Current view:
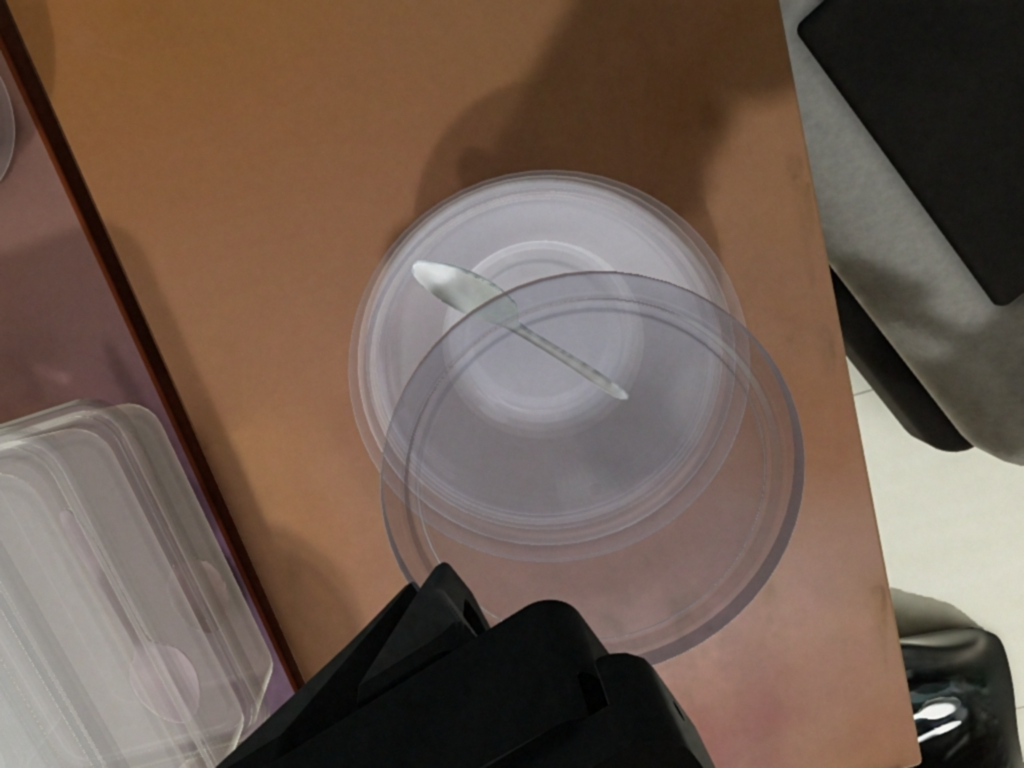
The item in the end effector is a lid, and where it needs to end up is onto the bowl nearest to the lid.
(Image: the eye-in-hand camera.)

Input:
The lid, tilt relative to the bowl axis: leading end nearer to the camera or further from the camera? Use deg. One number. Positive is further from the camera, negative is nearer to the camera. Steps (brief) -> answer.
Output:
Leading end at (591, 481)
10 mm back along its center line: (598, 494)
If it were straight, that would be at (595, 495)
The difference has a component of 0.5 px nearer to the camera
At about 3.39 px/mm, that's 0.5 / 3.39 = 0.1 mm
Its back end leans asin(0.1 / 10) = 1° that way, so its leading end points further from the camera
Answer: +1
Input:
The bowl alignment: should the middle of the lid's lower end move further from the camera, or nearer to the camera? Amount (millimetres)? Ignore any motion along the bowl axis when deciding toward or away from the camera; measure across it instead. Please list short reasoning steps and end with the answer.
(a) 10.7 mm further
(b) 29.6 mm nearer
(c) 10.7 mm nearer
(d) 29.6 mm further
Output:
Leading end at (591, 481), bowl at (547, 383)
Gap along the axis ≈ 6.6 mm
Pushed straight on, it lands at (589, 472)
Its miss has a component of 95.7 px further from the camera
Scale that way ≈ 3.23 px/mm
Offset = 95.7 / 3.23 = 29.6 mm
Answer: b
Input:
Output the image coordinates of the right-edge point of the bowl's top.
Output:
(750, 341)
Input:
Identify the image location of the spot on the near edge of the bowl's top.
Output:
(503, 174)
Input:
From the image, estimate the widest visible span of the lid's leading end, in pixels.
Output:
415
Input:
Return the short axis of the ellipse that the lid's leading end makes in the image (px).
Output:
385
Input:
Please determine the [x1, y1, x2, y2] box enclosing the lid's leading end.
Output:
[382, 270, 793, 662]
